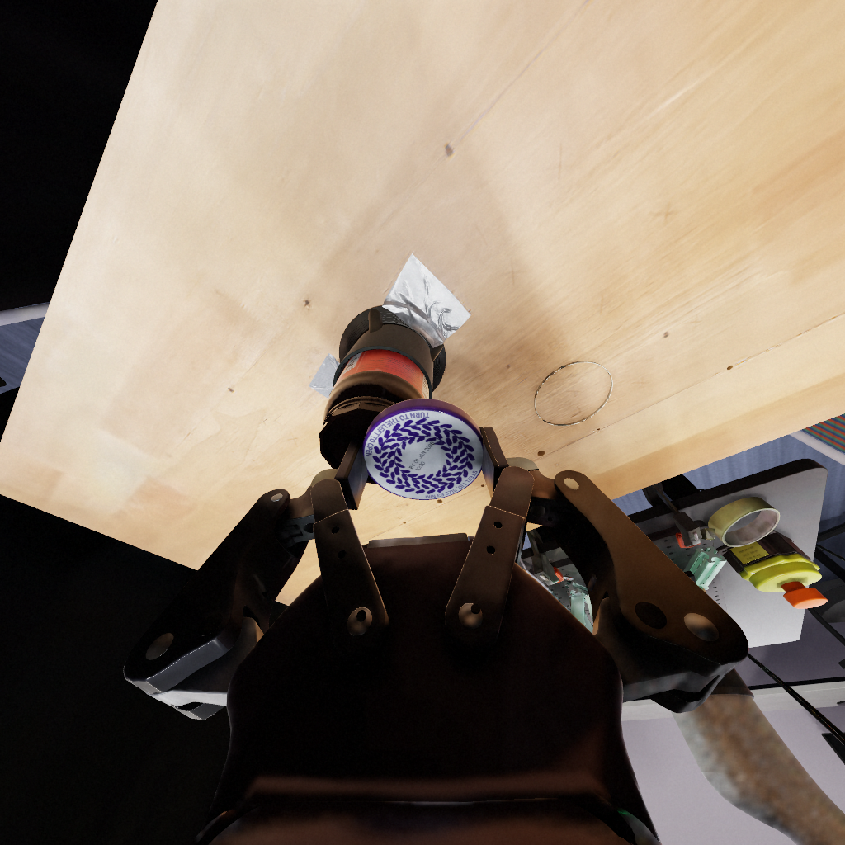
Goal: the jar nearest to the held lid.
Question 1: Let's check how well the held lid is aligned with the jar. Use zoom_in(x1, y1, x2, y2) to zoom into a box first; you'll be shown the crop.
zoom_in(250, 240, 580, 570)
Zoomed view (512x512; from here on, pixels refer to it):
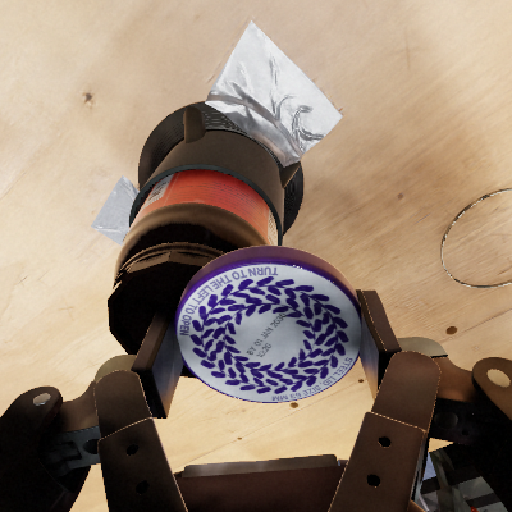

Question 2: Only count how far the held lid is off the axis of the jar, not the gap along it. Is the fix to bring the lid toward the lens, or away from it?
Away from the lens, 12 mm.

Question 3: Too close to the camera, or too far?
Too close.

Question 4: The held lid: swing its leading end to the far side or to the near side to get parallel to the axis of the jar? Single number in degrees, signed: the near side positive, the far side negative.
1

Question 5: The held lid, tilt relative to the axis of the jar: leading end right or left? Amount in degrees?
0 degrees
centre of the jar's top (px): (185, 326)
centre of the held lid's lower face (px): (269, 323)
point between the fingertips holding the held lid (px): (268, 308)
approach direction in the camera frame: [0.01, -0.59, 0.81]
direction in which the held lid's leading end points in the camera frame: [0.01, -0.57, 0.82]
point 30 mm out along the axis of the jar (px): (168, 388)
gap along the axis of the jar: 5 mm
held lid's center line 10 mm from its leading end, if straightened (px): (268, 342)
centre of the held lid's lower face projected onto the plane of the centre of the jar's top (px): (269, 314)
